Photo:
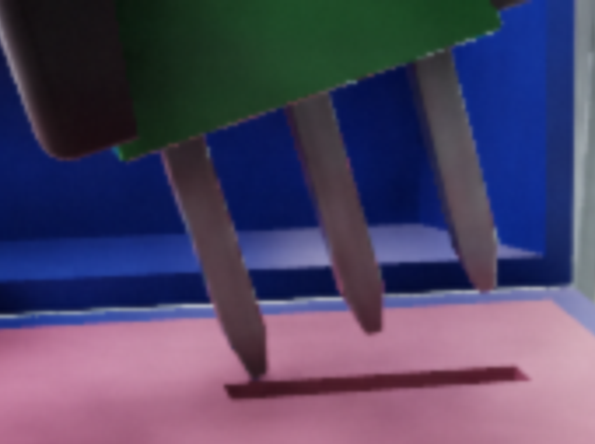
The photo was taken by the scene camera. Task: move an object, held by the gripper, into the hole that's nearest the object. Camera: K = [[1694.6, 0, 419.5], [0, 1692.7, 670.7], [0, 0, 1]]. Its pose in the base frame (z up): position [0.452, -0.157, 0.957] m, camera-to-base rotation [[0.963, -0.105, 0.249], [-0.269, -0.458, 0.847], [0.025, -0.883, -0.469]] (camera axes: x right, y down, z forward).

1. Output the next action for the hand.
Tilt the object's top 16° right and 4° to the far side, pivoting on its lower end. Twist it 2° clockwise, as seen from its top. Move the object 2.2 mm to the near side. Then push it straight in.
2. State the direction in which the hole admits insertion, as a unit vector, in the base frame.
[0.00, 0.00, -1.00]
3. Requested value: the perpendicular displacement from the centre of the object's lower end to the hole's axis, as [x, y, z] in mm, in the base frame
[-0.1, -2.2, 0.0]
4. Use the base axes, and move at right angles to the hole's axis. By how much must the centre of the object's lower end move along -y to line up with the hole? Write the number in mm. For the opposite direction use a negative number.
2.2
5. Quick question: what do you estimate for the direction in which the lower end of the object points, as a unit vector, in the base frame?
[0.29, -0.01, -0.96]
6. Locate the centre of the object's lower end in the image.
(374, 332)
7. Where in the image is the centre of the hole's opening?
(379, 382)
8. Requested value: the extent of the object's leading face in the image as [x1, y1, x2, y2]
[247, 284, 500, 382]
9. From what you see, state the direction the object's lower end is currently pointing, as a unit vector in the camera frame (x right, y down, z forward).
[0.26, 0.82, 0.51]
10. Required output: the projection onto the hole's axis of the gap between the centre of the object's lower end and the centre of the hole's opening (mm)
3.5
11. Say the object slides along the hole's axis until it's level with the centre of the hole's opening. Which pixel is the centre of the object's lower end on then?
(373, 373)
